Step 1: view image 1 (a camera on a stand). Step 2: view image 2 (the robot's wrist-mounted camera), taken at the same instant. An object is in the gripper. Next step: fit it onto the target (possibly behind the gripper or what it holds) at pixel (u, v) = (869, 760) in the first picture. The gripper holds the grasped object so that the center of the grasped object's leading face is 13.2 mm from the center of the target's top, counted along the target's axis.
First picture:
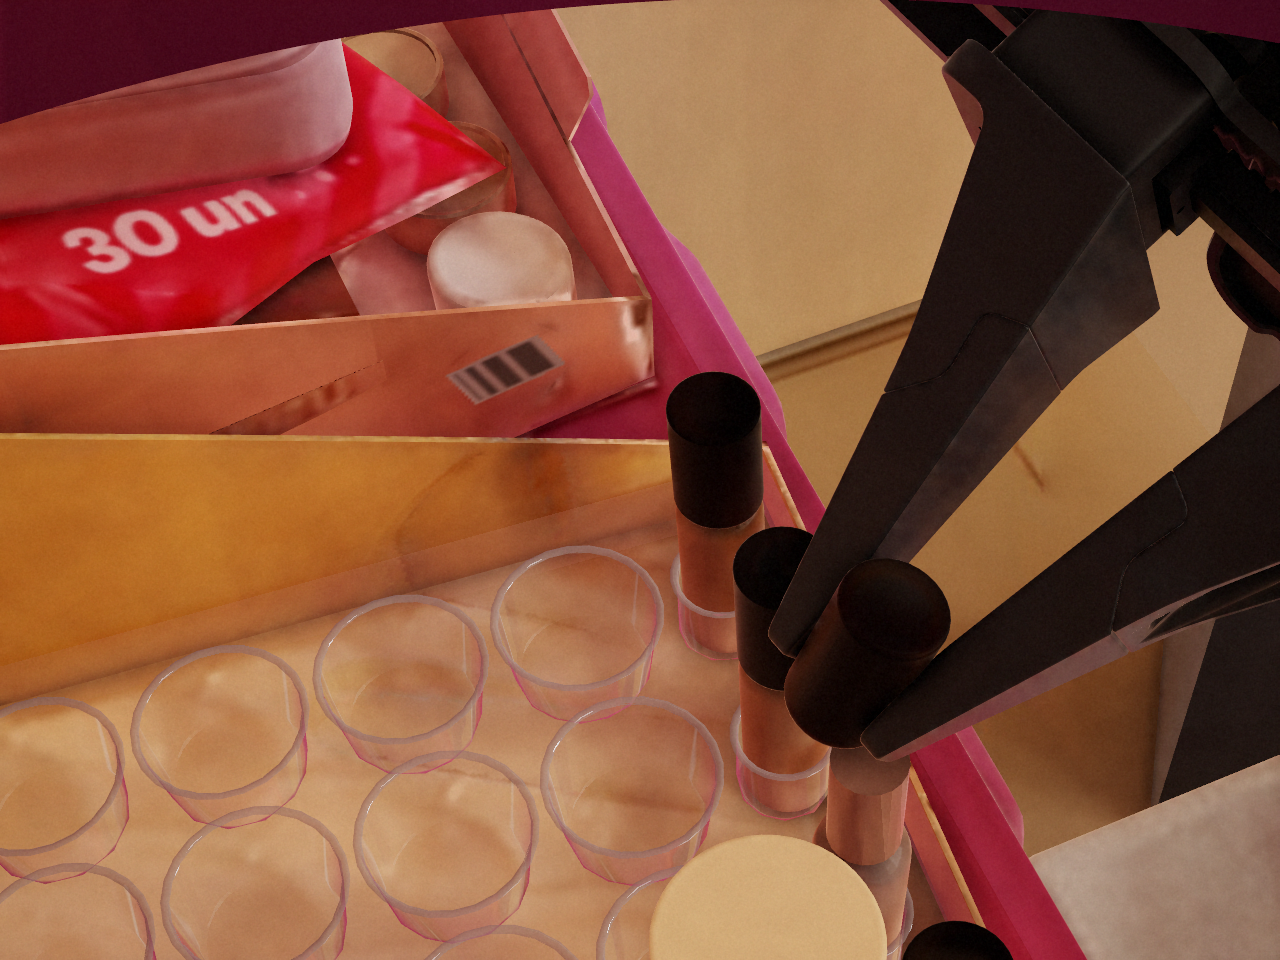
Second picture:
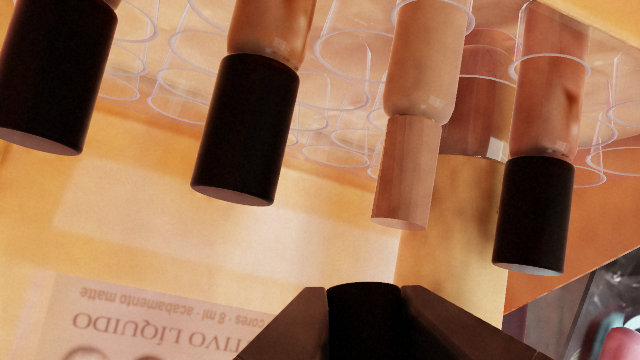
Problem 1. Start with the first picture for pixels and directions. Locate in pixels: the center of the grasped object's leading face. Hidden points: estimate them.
(835,700)
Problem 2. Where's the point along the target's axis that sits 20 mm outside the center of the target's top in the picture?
(876,682)
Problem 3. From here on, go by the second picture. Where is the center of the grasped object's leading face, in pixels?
(362,289)
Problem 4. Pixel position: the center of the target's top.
(397,224)
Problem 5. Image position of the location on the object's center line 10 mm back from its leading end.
(365,343)
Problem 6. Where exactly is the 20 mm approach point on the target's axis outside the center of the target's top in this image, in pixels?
(380,330)
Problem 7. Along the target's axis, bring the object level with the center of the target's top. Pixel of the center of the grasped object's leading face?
(374,222)
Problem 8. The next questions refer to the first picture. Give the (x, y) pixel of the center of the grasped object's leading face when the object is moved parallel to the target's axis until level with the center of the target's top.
(833,751)
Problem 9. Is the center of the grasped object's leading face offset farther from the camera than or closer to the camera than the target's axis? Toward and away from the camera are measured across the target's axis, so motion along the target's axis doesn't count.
Farther
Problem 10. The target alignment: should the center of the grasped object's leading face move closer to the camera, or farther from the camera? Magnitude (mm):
Closer, 0.9 mm
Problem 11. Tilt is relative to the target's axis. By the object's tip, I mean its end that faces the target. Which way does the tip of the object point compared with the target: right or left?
Left
